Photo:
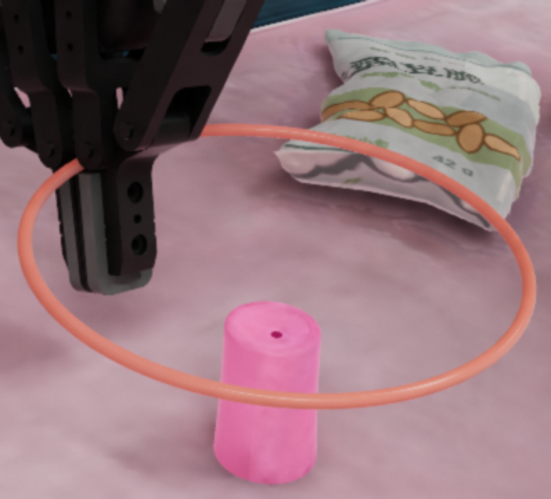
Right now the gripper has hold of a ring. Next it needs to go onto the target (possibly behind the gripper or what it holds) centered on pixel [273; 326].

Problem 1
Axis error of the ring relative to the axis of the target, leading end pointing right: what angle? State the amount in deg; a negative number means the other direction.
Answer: 1

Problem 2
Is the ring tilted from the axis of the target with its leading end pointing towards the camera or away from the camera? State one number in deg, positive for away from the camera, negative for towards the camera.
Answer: 3

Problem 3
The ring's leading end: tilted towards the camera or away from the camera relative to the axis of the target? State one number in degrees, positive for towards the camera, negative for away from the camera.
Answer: -3

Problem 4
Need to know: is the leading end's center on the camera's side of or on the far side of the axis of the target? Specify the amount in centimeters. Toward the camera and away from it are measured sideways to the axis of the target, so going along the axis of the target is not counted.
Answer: 0.81 cm to the far side

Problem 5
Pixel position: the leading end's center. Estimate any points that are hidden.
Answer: (282, 251)

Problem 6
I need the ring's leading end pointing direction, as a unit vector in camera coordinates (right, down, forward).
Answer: [-0.15, 0.84, 0.51]

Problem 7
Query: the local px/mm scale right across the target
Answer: 3.5

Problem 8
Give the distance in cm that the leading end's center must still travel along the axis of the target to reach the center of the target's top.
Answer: 2.02 cm

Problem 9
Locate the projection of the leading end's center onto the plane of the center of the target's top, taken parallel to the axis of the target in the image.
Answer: (273, 311)

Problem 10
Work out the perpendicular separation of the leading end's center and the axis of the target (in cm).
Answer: 0.81
